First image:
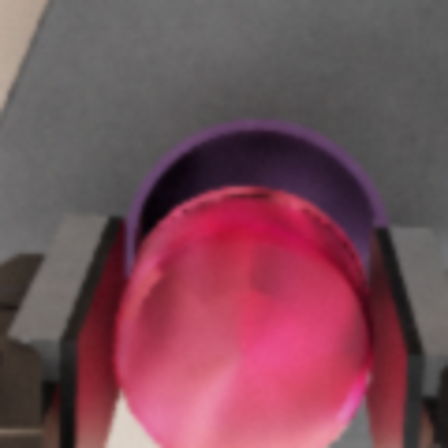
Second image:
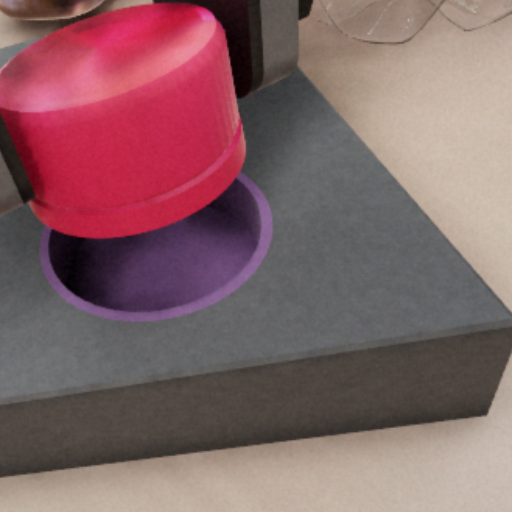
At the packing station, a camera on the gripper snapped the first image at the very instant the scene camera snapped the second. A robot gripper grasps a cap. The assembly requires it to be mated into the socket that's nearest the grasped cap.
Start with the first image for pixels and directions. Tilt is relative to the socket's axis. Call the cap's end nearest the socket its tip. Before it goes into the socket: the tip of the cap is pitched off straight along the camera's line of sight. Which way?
Away from the lens

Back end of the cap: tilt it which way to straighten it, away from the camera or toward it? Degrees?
Away from the camera, 3.5°

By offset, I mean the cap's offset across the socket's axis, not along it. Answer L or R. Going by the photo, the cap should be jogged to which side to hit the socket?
R

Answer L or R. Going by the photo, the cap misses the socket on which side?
L

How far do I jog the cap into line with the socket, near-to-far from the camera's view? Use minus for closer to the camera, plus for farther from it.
-2.0 mm
